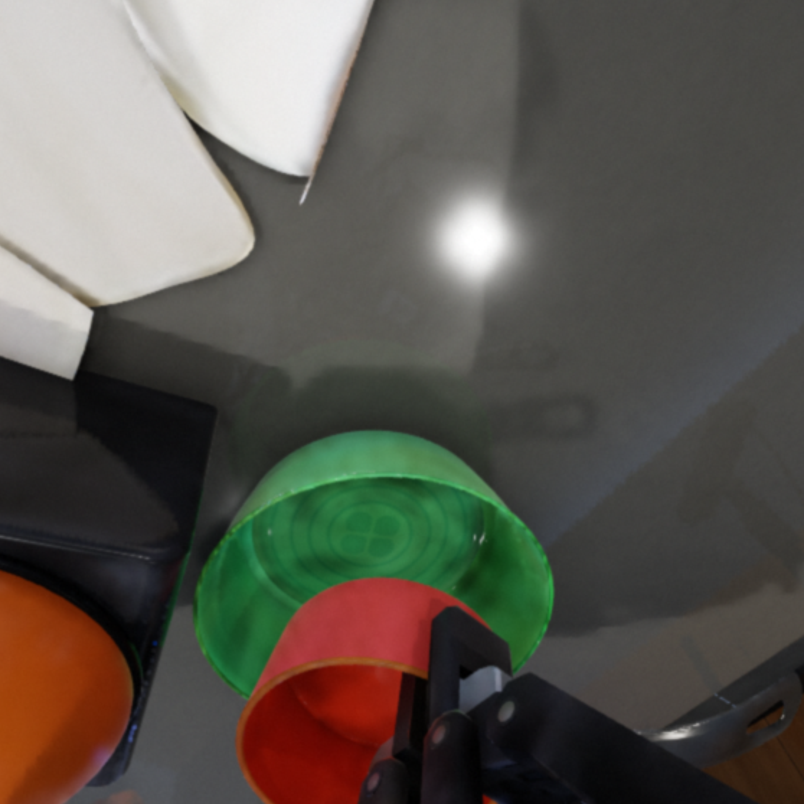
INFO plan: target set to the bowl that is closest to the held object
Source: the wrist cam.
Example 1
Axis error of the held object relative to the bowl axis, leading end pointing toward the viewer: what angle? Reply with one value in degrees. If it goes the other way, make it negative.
-7
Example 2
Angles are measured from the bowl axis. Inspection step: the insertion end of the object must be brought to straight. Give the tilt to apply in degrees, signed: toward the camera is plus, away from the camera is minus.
7°
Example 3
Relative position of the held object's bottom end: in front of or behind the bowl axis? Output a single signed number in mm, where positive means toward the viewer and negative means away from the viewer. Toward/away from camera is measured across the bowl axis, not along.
+1.0
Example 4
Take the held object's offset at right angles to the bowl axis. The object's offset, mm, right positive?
4.4 mm
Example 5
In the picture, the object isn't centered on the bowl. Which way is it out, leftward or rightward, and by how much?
Rightward, 4.4 mm
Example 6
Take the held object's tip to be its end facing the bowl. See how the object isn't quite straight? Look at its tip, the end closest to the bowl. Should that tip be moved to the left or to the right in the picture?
Left
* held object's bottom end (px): (397, 664)
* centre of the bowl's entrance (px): (378, 620)
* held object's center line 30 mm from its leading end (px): (380, 744)
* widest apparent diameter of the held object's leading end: 218 px
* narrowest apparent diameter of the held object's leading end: 161 px
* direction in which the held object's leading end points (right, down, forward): [0.14, -0.48, 0.86]
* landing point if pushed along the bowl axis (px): (391, 617)
